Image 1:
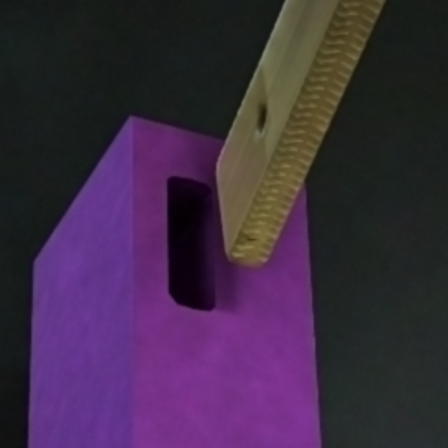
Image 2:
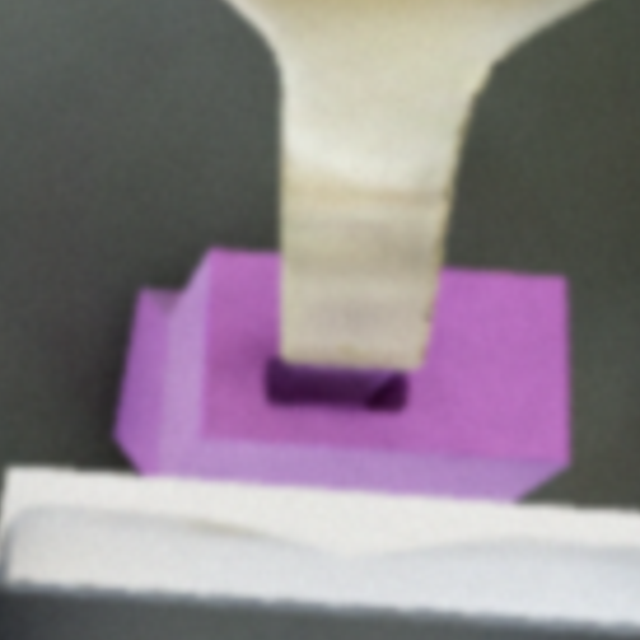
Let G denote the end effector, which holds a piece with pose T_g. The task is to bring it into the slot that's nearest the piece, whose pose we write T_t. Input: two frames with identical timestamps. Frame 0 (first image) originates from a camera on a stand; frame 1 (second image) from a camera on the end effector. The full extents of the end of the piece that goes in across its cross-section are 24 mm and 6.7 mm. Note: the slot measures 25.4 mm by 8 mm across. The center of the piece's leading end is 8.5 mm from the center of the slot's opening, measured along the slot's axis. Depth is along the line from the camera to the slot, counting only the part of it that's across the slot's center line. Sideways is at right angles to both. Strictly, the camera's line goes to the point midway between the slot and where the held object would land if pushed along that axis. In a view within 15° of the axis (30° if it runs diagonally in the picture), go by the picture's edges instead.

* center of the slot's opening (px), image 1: [190, 242]
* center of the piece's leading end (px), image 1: [236, 221]
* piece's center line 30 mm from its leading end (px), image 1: [305, 74]
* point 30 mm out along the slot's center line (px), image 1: [275, 132]
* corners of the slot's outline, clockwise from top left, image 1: [166, 172], [212, 184], [215, 314], [168, 303]
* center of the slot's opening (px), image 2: [336, 384]
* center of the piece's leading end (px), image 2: [352, 349]
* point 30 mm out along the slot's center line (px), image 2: [378, 340]
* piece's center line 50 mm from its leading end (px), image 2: [361, 292]
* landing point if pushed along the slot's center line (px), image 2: [341, 361]
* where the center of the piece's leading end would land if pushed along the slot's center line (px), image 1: [213, 250]
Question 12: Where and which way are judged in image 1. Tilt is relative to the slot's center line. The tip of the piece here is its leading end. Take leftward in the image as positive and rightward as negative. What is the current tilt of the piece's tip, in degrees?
-10°
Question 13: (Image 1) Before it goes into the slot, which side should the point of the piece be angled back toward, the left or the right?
It should be angled back toward the left.
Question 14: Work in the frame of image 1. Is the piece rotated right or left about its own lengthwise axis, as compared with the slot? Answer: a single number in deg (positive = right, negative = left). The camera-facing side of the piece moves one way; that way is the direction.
-1
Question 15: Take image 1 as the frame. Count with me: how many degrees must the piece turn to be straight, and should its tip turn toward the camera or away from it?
7 degrees, away from the camera.
